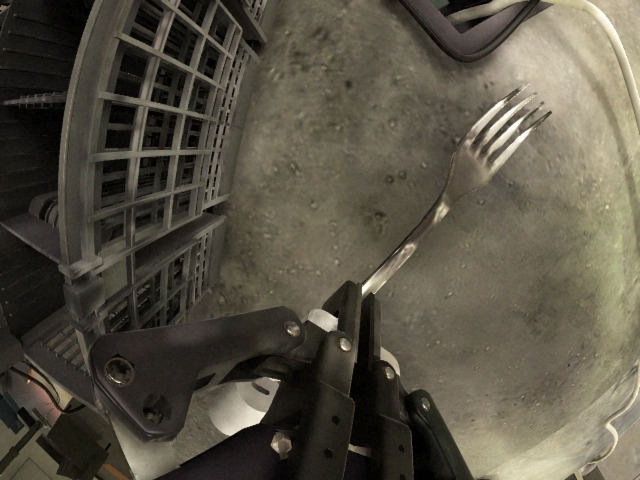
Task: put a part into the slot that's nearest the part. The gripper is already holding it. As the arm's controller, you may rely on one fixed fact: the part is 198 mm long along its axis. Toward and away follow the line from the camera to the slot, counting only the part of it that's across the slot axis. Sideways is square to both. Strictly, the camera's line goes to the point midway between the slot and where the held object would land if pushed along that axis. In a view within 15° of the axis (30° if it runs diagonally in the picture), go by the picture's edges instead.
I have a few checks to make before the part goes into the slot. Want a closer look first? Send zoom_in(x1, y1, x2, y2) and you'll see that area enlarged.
zoom_in(200, 330, 300, 430)
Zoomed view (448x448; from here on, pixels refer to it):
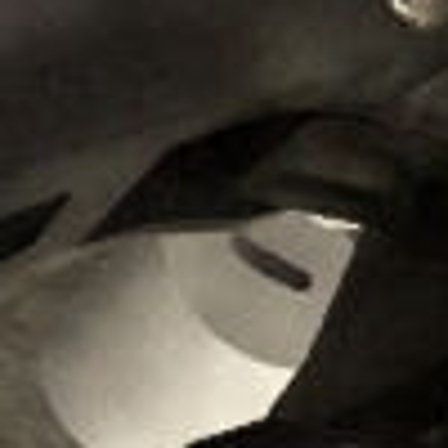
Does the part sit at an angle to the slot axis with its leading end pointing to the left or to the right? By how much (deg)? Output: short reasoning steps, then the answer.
Leading end at [318, 219]
10 mm back along its center line: [359, 182]
If it were straight, that would be at [358, 181]
The difference has a component of 1.3 px to the right
At about 7.74 px/mm, that's 1.3 / 7.74 = 0.2 mm
Its tail end leans asin(0.2 / 10) = 1° that way, so its leading end points to the left
So: 1° left
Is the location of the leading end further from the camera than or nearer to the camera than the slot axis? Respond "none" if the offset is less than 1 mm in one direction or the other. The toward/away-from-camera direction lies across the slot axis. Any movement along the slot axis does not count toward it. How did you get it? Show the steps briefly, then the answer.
Leading end at [318, 219], slot at [269, 264]
Gap along the axis ≈ 17.2 mm
Pushed straight in, it lands at [256, 276]
Its miss has a component of 17.6 px nearer to the camera
Scale that way ≈ 4.96 px/mm
Offset = 17.6 / 4.96 = 3.5 mm
So: Nearer
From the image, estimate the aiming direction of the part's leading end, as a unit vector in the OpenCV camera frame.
[-0.62, 0.74, 0.28]
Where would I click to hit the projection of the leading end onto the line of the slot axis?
[331, 207]
